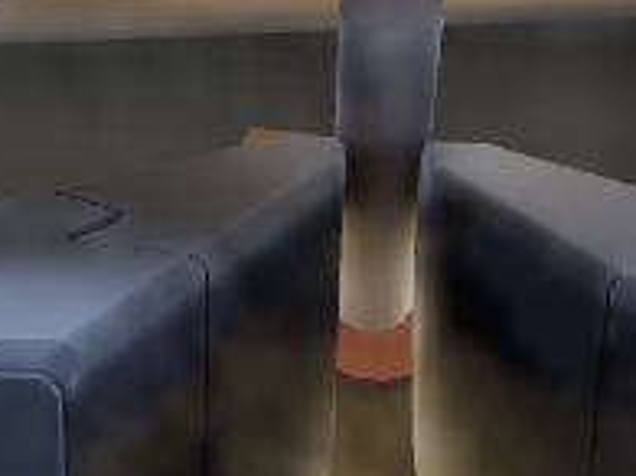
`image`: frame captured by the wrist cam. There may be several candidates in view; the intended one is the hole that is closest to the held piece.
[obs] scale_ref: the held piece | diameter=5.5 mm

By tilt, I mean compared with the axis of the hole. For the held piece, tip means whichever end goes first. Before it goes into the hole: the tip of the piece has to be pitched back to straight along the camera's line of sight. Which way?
Toward the lens
